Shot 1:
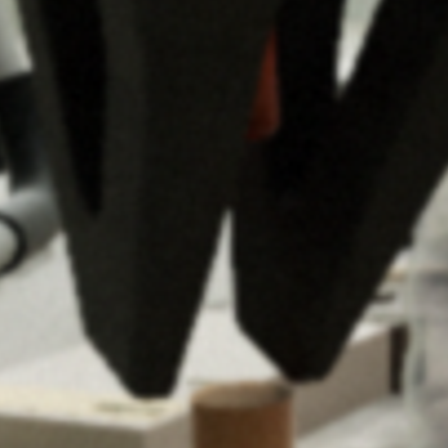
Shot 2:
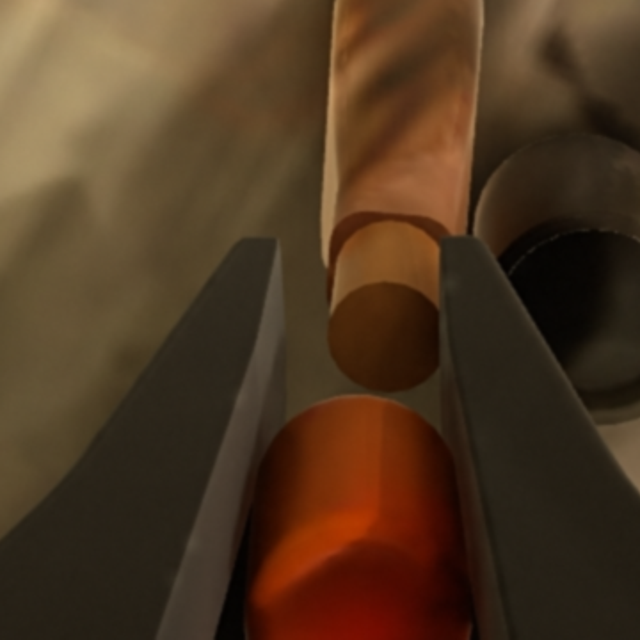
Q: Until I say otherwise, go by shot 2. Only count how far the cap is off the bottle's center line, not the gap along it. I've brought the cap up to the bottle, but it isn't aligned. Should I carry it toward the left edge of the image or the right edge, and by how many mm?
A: The right edge, 1.2 mm
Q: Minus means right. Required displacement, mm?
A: -1.2 mm
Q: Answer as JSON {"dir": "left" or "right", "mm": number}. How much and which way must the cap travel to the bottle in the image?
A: {"dir": "right", "mm": 1.2}
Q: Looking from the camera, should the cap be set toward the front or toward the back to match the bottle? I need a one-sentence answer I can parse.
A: It should be set toward the back.
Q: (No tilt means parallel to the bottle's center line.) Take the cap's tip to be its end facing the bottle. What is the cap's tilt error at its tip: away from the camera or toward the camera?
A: The tip is off by 7° away from the camera.
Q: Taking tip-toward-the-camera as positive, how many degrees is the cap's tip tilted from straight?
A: -7 degrees
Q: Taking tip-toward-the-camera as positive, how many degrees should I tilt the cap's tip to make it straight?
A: 7 degrees
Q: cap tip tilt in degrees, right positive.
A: -3
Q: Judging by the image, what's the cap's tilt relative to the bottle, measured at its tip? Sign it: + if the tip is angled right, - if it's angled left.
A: -3°
